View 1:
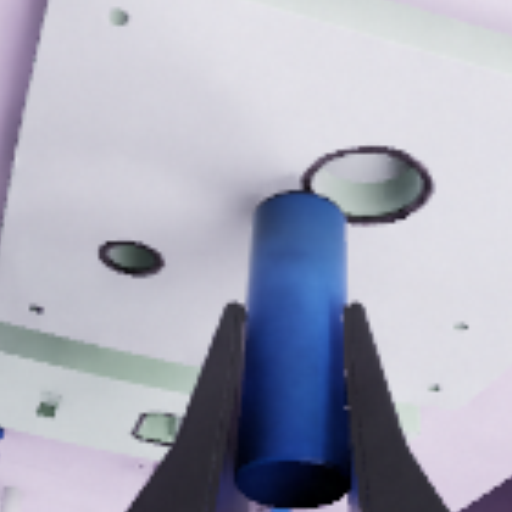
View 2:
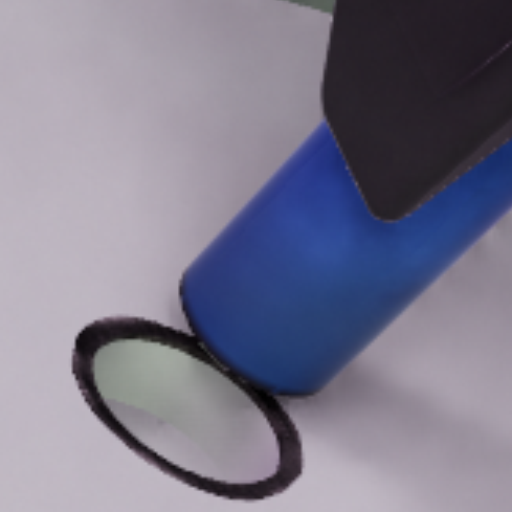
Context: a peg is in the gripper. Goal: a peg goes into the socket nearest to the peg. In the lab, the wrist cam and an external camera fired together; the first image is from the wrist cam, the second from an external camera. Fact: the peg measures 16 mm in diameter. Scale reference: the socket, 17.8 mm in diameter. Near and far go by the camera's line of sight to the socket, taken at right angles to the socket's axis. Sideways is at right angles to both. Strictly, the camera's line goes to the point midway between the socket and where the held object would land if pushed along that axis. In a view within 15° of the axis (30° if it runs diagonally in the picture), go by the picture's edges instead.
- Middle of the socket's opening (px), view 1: (367, 187)
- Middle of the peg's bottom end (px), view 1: (298, 221)
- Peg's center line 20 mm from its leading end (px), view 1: (296, 315)
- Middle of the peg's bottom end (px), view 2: (253, 329)
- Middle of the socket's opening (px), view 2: (188, 406)
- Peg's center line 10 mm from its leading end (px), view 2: (325, 255)
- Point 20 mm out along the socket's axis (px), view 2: (321, 229)
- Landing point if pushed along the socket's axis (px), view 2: (239, 348)
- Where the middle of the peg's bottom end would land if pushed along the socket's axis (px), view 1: (299, 209)
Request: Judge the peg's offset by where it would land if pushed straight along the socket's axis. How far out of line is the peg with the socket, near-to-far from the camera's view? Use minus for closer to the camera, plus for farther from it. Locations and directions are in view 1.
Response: +6.8 mm
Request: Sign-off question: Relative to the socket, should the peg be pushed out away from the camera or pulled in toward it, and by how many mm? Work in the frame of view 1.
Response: In toward the camera, 6.8 mm
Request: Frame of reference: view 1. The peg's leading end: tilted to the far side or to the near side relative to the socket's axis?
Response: Far side
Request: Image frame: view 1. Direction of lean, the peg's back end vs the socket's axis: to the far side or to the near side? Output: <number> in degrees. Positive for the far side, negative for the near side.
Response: -8
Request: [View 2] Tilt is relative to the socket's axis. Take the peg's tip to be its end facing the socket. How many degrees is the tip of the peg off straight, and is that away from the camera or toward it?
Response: 5°, away from the camera
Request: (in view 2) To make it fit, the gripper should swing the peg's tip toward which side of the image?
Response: Right
